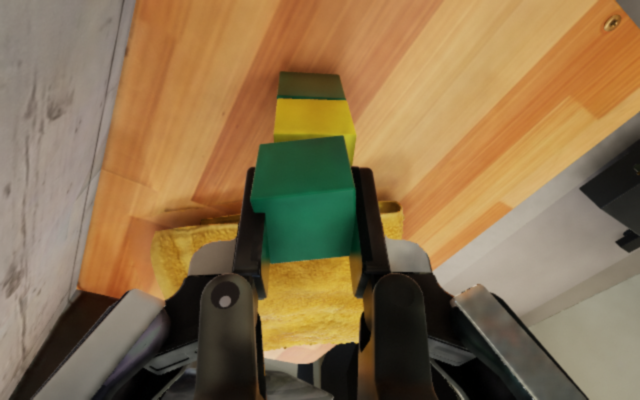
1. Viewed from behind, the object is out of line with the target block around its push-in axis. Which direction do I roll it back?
Clockwise
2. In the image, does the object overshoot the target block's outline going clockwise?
No.
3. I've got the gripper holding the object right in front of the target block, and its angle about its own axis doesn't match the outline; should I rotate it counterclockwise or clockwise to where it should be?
Rotate it 8° clockwise.
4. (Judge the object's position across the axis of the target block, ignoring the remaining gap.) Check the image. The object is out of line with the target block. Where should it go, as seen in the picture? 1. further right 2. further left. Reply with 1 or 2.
1
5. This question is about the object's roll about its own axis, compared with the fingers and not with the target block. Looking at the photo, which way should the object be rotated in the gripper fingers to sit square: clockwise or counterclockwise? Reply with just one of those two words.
clockwise
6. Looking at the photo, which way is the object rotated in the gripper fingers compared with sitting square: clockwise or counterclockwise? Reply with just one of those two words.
counterclockwise
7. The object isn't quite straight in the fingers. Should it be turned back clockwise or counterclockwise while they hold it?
It should be turned back clockwise, 8 degrees.
